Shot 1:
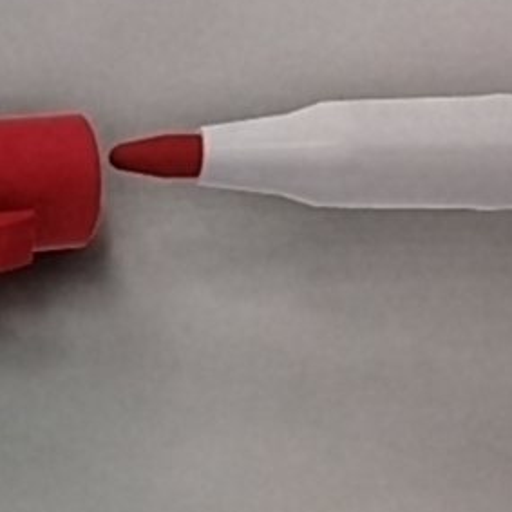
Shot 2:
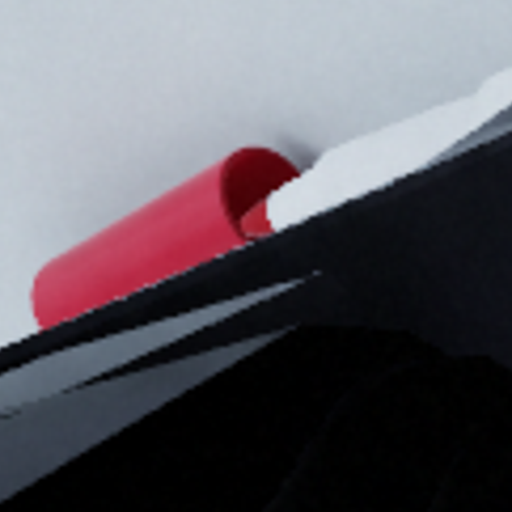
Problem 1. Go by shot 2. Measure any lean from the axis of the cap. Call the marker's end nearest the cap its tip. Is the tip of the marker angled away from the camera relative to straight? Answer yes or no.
yes
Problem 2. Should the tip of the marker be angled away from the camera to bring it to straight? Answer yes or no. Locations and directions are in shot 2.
no
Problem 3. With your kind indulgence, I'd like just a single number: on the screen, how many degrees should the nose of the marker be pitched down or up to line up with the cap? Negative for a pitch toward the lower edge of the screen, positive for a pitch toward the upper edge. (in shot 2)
-7°
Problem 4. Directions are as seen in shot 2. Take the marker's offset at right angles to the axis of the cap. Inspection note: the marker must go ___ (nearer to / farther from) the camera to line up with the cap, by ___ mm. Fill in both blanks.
Farther from, 4.6 mm
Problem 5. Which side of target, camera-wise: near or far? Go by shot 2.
Near.
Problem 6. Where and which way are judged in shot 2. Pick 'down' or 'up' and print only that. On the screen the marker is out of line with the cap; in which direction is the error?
down
